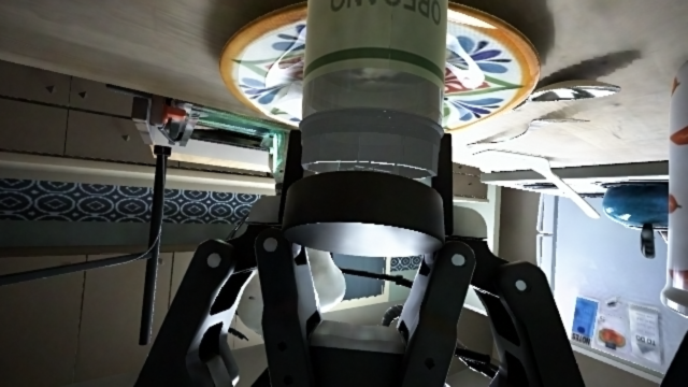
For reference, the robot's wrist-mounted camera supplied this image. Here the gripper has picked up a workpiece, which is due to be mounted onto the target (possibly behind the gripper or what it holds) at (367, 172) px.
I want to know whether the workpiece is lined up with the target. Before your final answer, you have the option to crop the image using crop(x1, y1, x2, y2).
crop(210, 80, 500, 370)
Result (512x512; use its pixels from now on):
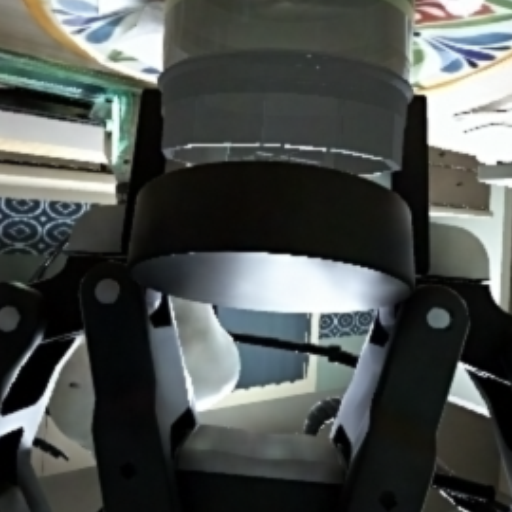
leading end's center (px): x=270, y=218
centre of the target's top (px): x=278, y=163
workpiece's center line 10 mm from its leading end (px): x=267, y=269
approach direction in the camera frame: [0.07, -1.00, 0.04]
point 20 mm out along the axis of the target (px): x=271, y=269
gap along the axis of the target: 10.5 mm
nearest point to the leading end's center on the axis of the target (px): x=274, y=218
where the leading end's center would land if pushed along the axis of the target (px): x=274, y=163
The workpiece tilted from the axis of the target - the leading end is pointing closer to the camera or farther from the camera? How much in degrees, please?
farther, 20°
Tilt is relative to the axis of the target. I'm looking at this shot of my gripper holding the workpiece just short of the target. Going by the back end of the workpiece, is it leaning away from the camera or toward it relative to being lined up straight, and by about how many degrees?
Toward the camera, 20°
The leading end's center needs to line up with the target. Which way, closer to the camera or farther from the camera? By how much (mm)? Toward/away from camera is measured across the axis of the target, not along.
Hard to tell from this view: probably between 11.0 mm closer and 2.0 mm farther. I'd look again from closer, or from another side.
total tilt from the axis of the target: 20°
